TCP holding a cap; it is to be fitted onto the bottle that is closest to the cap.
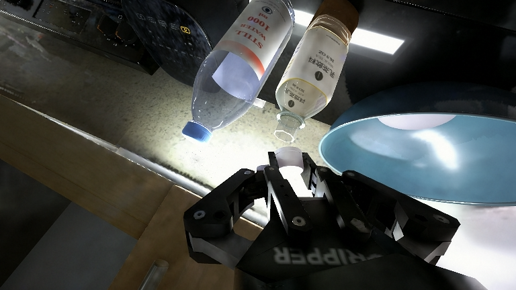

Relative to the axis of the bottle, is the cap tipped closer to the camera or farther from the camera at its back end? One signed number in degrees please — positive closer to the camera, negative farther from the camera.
13
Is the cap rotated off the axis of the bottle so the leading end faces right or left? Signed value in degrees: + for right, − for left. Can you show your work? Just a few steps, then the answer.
Leading end at (287, 153)
10 mm back along its center line: (288, 162)
If it were straight, that would be at (284, 162)
The difference has a component of 3.9 px right
At about 1.01 px/mm, that's 3.9 / 1.01 = 3.9 mm
Its back end leans asin(3.9 / 10) = 23° that way, so its leading end points left
=> -23
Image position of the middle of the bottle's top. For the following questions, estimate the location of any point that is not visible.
(283, 136)
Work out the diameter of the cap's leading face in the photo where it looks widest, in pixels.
28 px
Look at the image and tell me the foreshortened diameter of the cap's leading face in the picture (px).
14 px
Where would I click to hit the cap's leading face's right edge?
(301, 154)
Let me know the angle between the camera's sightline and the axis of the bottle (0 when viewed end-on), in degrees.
64°
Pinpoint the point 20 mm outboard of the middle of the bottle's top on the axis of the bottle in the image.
(276, 152)
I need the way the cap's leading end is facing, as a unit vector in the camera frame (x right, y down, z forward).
[0.01, -0.84, 0.54]
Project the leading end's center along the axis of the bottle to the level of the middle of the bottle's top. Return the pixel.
(292, 141)
